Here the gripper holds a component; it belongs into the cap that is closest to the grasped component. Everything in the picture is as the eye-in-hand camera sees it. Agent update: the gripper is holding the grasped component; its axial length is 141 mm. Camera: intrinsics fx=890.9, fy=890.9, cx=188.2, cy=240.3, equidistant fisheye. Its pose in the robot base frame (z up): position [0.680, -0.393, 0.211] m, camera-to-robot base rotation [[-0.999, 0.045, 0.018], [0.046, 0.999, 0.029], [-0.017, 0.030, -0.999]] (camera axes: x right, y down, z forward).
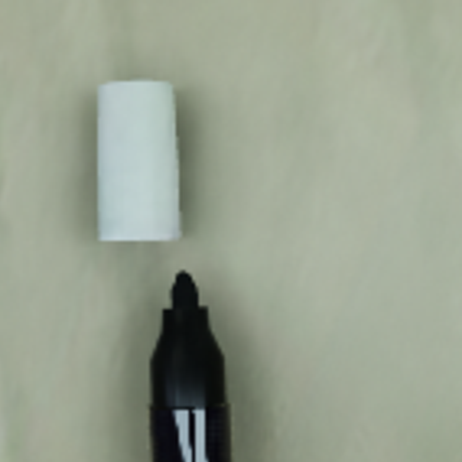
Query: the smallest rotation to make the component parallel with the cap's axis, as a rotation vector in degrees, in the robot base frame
[-5, 0, -1]
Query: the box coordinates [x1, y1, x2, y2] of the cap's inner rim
[100, 237, 178, 240]
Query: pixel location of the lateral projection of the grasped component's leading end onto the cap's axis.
[140, 270]
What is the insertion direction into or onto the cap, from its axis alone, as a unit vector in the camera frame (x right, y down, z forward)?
[-0.03, -1.00, -0.03]
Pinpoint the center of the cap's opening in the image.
[139, 239]
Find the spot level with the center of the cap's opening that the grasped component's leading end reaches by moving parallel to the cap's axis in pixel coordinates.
[182, 238]
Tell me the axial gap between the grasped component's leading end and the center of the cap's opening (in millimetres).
5.5 mm
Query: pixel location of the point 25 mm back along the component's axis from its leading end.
[189, 413]
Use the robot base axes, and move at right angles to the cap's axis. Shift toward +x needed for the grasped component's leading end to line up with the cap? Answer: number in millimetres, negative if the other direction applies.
+7.6
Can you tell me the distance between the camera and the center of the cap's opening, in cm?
15.9 cm
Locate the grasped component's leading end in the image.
[183, 270]
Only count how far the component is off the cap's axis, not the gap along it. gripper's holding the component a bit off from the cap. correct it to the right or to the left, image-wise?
to the left
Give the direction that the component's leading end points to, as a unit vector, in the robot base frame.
[0.00, -1.00, -0.10]
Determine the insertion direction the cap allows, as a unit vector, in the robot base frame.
[-0.02, -1.00, 0.00]
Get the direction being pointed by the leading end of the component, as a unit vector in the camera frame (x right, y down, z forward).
[-0.05, -1.00, 0.07]
